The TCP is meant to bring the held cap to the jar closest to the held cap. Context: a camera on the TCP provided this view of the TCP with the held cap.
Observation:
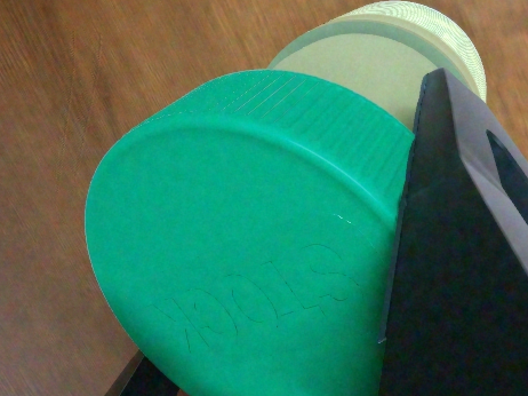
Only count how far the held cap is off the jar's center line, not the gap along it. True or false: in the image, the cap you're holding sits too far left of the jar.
True

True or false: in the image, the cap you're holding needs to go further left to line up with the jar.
False

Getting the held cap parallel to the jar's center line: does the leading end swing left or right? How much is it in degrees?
3.7° left

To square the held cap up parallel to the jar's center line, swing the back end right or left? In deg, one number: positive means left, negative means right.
-3.7

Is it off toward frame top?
No

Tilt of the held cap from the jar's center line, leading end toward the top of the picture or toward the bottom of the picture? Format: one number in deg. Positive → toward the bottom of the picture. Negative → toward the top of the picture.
-5.4
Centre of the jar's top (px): (349,155)
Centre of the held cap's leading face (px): (293,234)
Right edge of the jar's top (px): (469,169)
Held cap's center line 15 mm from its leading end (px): (257,285)
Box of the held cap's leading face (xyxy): [150, 68, 473, 367]
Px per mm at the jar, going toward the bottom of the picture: 3.6
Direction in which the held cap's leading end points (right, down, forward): [0.37, -0.40, 0.84]
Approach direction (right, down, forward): [0.31, -0.32, 0.89]
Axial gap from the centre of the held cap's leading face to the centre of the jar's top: 37 mm
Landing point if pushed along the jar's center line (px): (343,162)
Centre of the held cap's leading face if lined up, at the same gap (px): (300,224)
